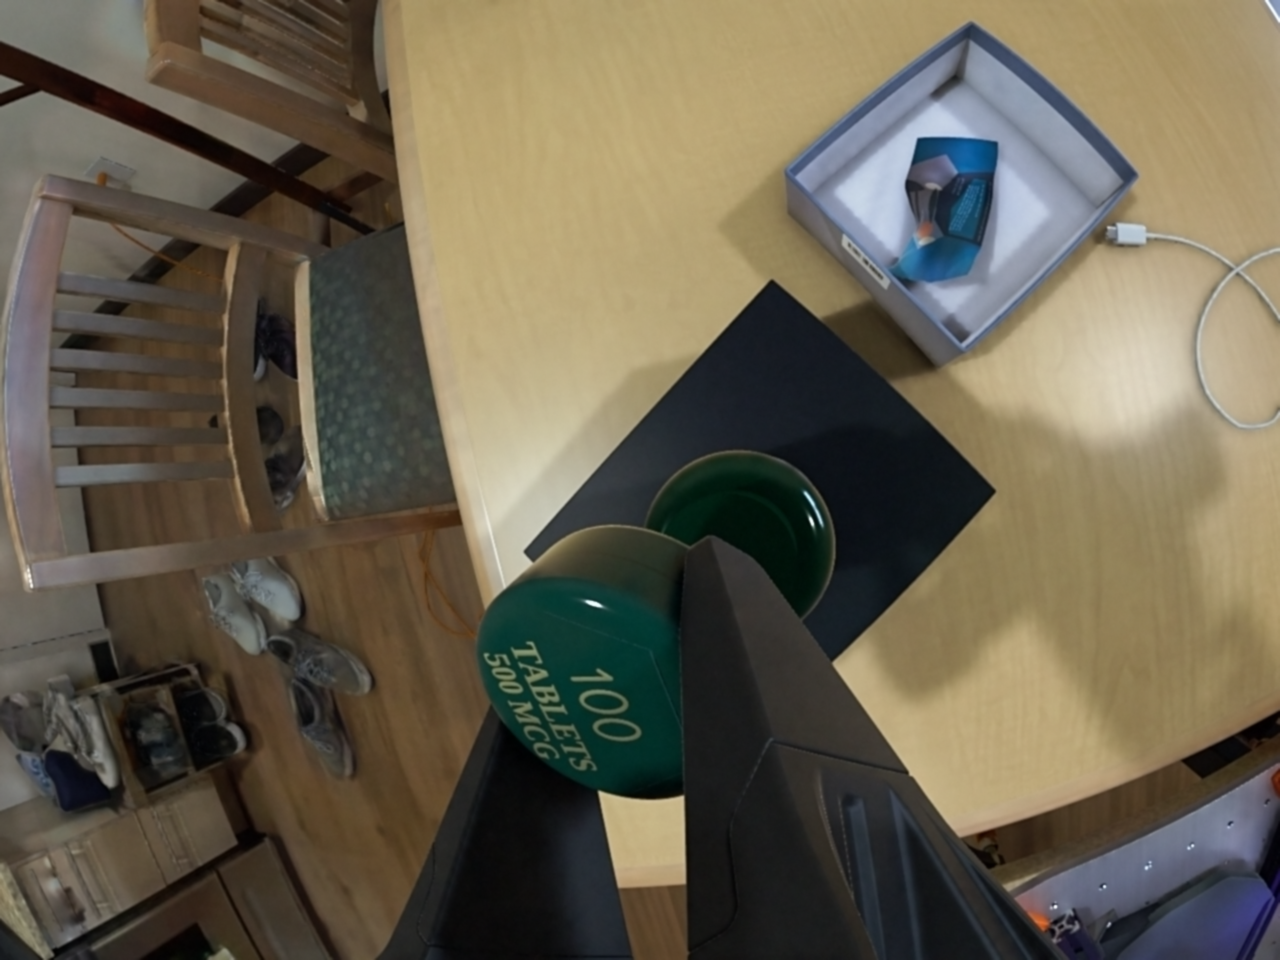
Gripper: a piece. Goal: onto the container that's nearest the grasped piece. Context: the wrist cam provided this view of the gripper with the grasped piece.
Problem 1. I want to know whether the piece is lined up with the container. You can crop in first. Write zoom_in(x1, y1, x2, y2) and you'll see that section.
zoom_in(480, 330, 900, 750)
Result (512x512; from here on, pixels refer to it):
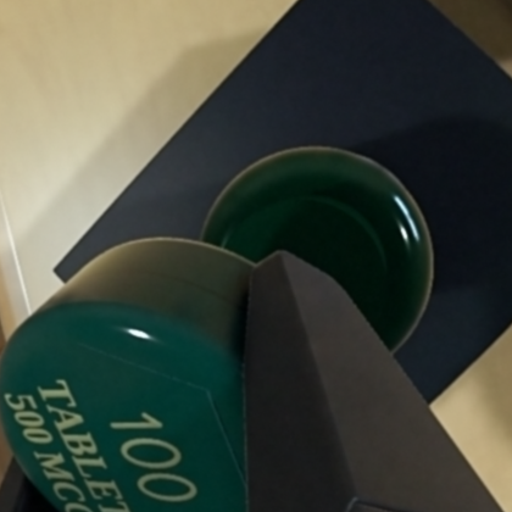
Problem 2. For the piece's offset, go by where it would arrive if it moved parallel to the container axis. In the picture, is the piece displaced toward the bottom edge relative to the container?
Yes
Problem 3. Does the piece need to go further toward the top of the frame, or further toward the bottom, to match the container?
Further toward the top
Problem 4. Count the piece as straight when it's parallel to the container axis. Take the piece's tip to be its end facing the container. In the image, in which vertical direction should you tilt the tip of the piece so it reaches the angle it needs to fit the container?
Down
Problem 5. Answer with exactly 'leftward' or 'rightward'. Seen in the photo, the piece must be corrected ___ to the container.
rightward
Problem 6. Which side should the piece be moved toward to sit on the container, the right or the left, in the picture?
right
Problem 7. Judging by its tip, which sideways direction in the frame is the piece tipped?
Right
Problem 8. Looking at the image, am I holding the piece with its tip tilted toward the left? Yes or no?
No
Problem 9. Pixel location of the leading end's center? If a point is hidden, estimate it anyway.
(196, 373)
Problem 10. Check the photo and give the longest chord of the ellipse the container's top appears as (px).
173
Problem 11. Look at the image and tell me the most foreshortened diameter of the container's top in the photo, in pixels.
169
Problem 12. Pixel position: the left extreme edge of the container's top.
(214, 283)
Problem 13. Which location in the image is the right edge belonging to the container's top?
(387, 287)
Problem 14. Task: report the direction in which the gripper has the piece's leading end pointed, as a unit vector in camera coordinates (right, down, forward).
[0.38, -0.38, 0.84]
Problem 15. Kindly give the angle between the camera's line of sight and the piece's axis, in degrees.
43
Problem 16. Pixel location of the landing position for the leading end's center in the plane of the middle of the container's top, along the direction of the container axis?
(253, 313)
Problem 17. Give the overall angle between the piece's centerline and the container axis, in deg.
23
